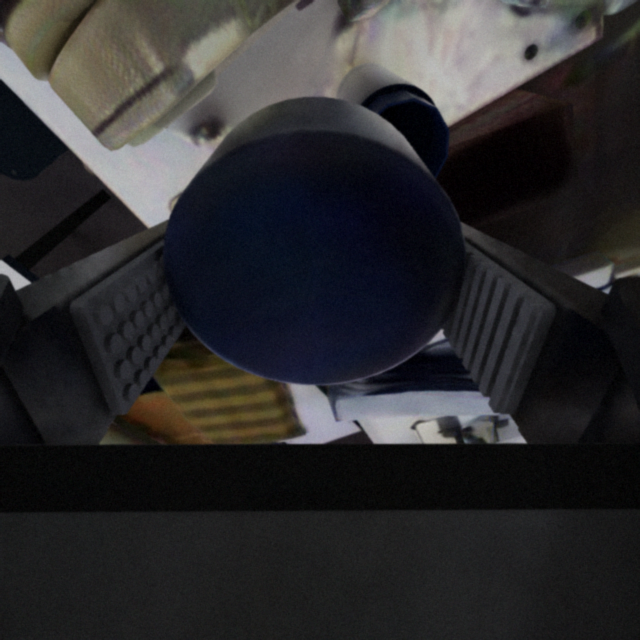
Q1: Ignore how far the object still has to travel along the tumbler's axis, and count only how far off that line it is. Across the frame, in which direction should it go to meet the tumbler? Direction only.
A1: right

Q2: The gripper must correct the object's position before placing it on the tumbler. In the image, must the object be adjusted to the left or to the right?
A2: To the right

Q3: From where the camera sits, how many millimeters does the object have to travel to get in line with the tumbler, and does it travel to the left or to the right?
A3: 56 mm, to the right

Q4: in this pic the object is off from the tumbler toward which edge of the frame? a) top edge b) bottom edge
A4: a

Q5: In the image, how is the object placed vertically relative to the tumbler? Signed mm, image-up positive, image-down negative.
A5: +16 mm

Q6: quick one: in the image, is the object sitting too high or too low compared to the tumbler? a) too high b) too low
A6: a
